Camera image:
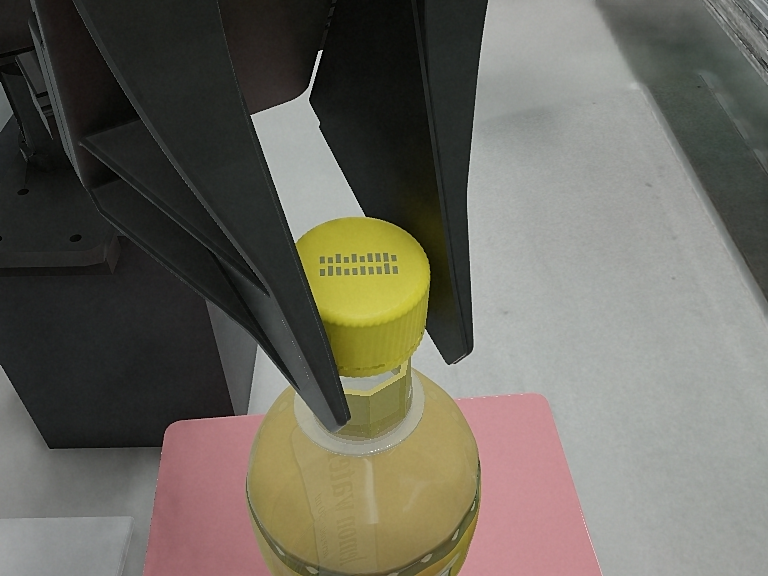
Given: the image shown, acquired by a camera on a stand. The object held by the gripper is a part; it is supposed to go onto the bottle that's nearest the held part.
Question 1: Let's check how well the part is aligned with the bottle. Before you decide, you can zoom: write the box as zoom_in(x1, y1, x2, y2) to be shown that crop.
zoom_in(200, 200, 470, 470)
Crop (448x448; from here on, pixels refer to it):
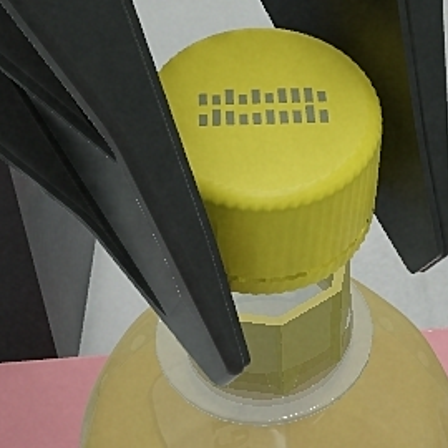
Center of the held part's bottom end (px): (260, 200)
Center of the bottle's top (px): (260, 253)
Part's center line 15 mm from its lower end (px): (261, 130)
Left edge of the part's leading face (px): (146, 204)
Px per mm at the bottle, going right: 7.1
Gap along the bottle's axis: 7 mm
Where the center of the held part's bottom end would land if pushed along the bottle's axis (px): (262, 231)
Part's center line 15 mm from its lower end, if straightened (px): (256, 121)
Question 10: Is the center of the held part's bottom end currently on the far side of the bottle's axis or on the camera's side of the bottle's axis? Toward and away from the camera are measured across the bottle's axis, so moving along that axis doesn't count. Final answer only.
Far side
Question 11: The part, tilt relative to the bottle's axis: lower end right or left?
Left
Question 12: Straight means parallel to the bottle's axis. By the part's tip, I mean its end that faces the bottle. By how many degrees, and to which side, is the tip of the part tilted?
2° to the left
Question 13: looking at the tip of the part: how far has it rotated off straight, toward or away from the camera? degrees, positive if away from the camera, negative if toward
+6°
